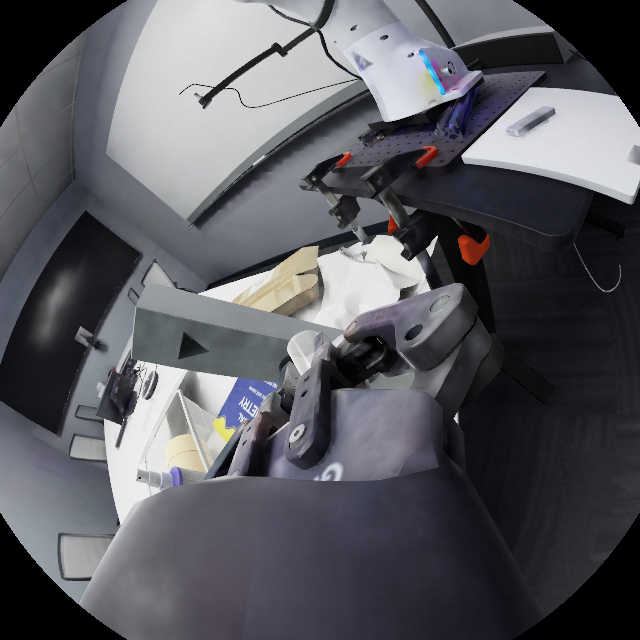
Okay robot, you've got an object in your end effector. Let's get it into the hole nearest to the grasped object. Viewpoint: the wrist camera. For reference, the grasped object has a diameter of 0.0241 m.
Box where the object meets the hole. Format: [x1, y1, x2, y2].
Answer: [220, 270, 360, 410]
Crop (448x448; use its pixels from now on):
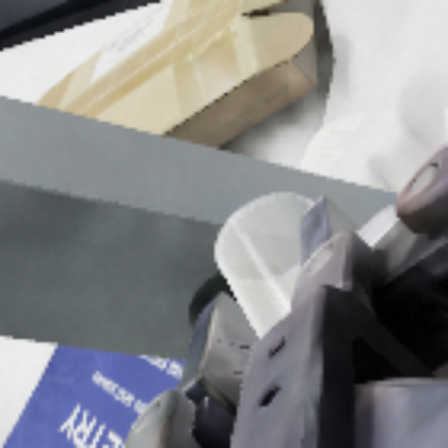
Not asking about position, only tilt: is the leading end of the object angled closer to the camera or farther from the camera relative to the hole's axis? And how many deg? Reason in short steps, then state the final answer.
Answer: Leading end at (270, 239)
10 mm back along its center line: (287, 270)
If it were straight, that would be at (286, 268)
The difference has a component of 2.2 px farther from the camera
At about 3.58 px/mm, that's 2.2 / 3.58 = 0.6 mm
Its back end leans asin(0.6 / 10) = 3° that way, so its leading end points closer to the camera
Final answer: closer, 3 degrees
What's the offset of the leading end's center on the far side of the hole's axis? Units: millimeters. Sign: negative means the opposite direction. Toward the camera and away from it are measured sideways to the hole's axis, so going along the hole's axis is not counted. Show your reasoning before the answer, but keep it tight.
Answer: Leading end at (270, 239), hole at (242, 306)
Gap along the axis ≈ 4.1 mm
Pushed straight in, it lands at (263, 228)
Its miss has a component of 60.2 px closer to the camera
Scale that way ≈ 3.32 px/mm
Offset = 60.2 / 3.32 = 18.1 mm
Final answer: -18.1
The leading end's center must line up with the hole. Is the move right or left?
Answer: left
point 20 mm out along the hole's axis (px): (271, 367)
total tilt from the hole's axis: 4 degrees
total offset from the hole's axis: 21.8 mm
